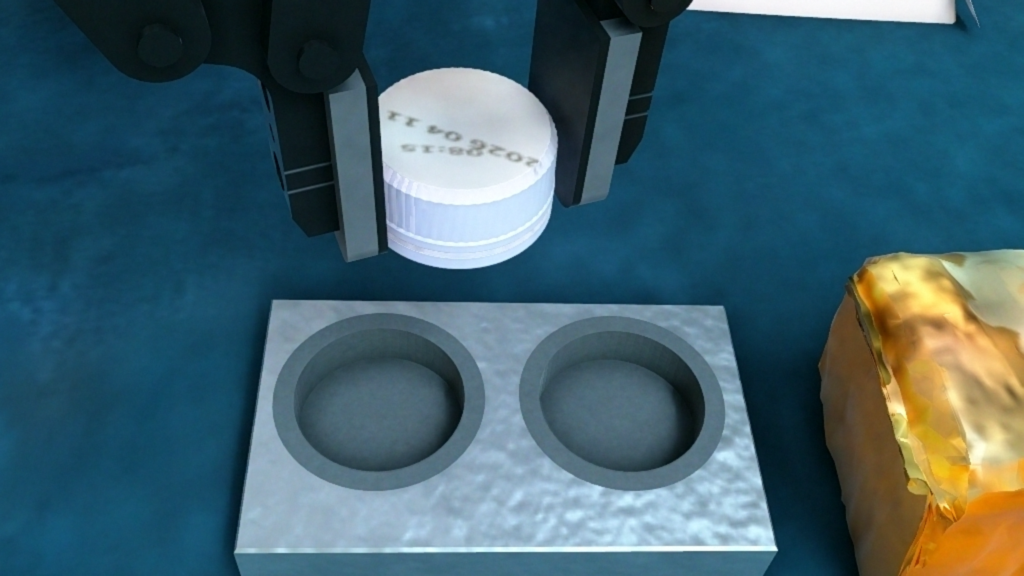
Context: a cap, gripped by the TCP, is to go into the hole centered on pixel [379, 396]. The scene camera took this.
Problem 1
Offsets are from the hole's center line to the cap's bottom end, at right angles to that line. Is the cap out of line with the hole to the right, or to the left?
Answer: right
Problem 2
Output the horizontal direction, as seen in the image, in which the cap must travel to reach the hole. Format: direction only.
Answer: left
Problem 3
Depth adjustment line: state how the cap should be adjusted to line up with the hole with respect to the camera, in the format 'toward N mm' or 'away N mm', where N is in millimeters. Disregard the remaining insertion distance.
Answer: toward 12 mm
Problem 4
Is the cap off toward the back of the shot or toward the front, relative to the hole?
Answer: Toward the back
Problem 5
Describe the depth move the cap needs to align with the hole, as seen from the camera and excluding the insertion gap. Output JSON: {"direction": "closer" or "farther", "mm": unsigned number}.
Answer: {"direction": "closer", "mm": 12}
